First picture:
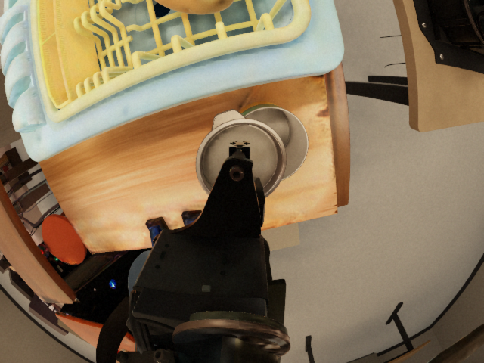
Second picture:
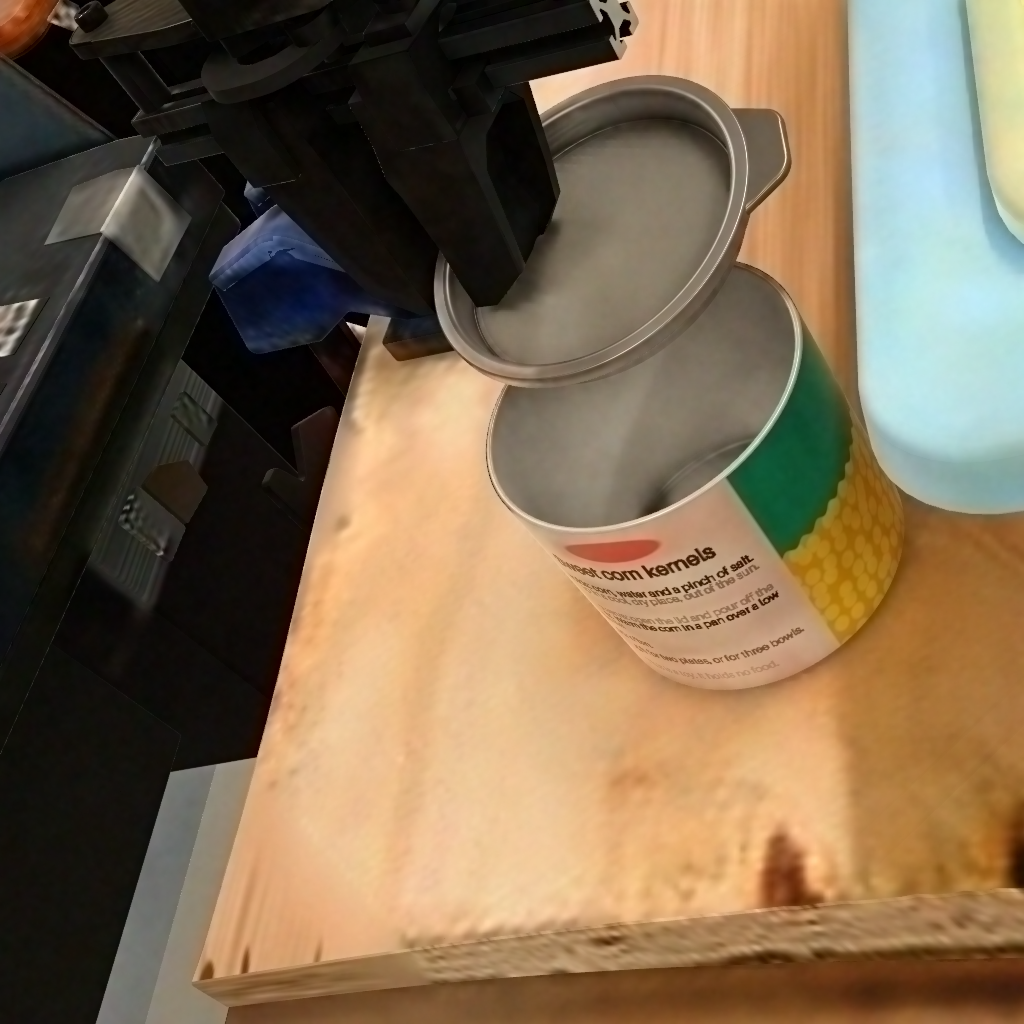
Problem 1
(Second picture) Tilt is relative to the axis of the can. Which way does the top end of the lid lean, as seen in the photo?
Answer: Left
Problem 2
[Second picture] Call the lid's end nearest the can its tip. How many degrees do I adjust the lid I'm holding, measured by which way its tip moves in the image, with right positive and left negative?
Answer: -6°
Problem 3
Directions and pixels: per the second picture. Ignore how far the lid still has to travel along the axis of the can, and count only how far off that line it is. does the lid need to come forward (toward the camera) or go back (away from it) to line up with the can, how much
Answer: forward, 21 mm
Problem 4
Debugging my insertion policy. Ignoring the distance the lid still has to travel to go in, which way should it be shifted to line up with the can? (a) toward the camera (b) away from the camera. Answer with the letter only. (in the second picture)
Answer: a
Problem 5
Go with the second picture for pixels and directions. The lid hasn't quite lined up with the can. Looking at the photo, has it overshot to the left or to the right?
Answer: It has overshot to the right.
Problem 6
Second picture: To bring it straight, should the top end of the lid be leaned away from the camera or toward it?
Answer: Lean it 8 degrees away from the camera.
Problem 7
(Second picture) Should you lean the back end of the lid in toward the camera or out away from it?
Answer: away
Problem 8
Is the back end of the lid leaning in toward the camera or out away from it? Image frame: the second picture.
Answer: toward
